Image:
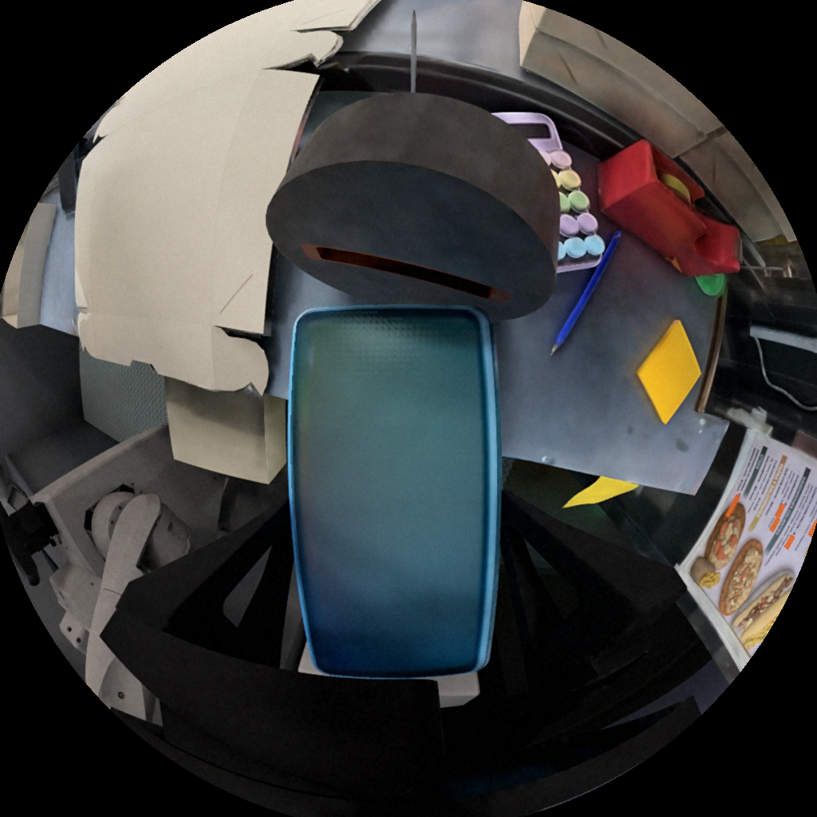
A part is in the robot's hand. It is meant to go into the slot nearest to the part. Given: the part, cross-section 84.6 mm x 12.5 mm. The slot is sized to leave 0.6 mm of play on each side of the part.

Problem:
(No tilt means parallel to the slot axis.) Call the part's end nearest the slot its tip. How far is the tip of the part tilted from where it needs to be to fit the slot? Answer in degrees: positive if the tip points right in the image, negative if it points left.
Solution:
-14°
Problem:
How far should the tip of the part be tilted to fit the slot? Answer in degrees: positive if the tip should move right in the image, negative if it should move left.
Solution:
+14°
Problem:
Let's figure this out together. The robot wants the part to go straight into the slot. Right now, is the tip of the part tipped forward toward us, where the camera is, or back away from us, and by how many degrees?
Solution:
Back away from us, 9 degrees.
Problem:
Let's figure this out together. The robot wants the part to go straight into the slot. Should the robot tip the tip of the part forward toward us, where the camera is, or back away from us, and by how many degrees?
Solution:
Forward toward us, 9 degrees.
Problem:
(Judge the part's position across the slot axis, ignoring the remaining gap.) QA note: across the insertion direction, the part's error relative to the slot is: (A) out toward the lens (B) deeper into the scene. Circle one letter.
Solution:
A
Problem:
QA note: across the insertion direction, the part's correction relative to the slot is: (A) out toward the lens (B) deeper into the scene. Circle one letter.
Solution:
B
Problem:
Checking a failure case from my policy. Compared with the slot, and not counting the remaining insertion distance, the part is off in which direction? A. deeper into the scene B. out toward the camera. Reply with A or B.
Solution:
B
